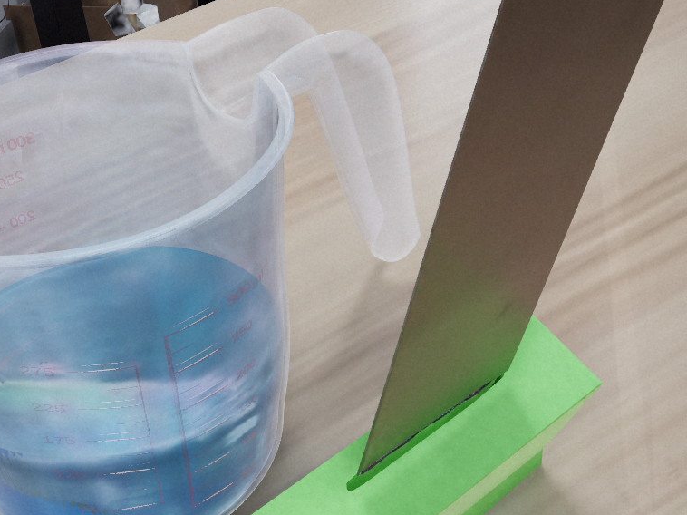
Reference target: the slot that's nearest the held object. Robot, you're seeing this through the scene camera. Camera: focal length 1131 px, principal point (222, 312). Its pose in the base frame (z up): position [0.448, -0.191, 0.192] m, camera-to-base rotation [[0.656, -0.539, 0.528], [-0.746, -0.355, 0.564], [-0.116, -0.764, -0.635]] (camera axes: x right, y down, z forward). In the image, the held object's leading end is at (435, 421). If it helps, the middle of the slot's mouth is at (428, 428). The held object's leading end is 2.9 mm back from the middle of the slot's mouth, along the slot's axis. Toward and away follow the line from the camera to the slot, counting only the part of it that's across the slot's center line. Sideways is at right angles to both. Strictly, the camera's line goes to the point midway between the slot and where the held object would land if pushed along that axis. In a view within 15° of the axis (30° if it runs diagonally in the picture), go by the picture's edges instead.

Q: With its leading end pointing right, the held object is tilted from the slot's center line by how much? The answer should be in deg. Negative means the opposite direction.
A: 10

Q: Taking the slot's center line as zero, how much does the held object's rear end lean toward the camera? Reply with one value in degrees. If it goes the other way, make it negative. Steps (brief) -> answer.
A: Leading end at (435, 421)
50 mm back along its center line: (512, 221)
If it were straight, that would be at (546, 268)
The difference has a component of 24.9 px away from the camera
At about 4.5 px/mm, that's 24.9 / 4.5 = 5.5 mm
Its rear end leans asin(5.5 / 50) = 6° that way, so its leading end points toward the camera
Answer: -6

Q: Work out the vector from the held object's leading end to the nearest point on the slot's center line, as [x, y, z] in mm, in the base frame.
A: [-0.1, 0.3, 0.1]

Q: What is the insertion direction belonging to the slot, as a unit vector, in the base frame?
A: [0.00, 0.40, -0.92]

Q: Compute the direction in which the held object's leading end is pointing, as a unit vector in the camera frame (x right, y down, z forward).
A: [-0.12, 0.71, 0.69]

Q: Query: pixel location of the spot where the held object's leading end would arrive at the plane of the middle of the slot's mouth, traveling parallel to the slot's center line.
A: (430, 429)
